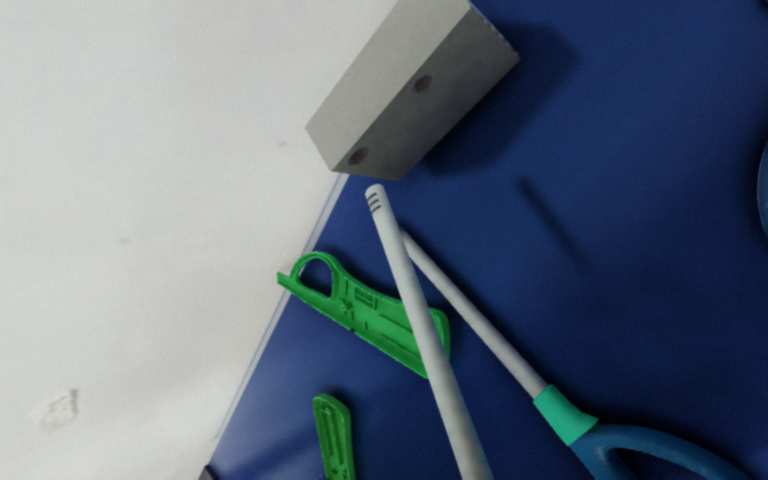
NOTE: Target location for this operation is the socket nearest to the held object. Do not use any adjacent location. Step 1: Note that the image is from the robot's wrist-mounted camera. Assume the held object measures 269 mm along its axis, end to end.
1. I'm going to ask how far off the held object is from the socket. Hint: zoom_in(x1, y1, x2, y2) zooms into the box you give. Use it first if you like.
zoom_in(290, 110, 450, 270)
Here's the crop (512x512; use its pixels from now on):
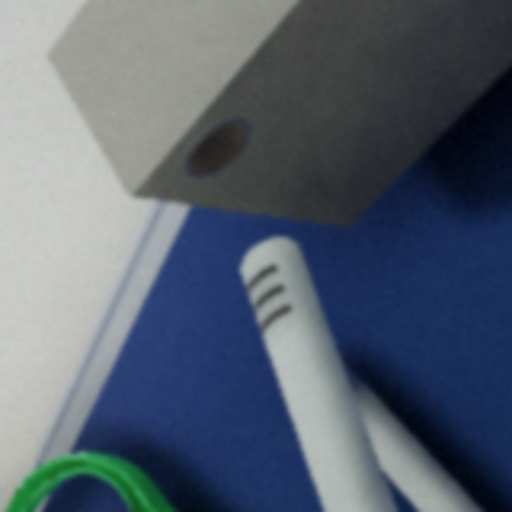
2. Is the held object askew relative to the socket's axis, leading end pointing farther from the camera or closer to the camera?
farther
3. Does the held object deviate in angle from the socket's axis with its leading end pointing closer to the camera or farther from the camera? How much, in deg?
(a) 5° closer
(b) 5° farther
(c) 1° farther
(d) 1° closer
b
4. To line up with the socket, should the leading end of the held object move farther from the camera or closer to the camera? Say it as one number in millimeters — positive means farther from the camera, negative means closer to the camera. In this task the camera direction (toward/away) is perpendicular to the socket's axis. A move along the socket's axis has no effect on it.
5.3
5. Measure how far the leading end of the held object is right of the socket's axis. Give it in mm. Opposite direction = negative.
-1.6
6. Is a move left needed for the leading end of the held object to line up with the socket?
no
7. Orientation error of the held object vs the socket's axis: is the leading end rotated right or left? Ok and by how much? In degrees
9° right
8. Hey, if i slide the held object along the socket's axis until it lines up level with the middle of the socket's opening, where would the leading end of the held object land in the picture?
[196, 136]
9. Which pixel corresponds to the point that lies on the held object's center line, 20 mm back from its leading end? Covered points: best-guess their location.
[326, 400]
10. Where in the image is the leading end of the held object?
[267, 251]
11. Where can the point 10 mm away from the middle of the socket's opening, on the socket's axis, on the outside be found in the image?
[258, 210]
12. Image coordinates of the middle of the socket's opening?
[219, 148]
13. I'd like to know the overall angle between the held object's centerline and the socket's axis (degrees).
10
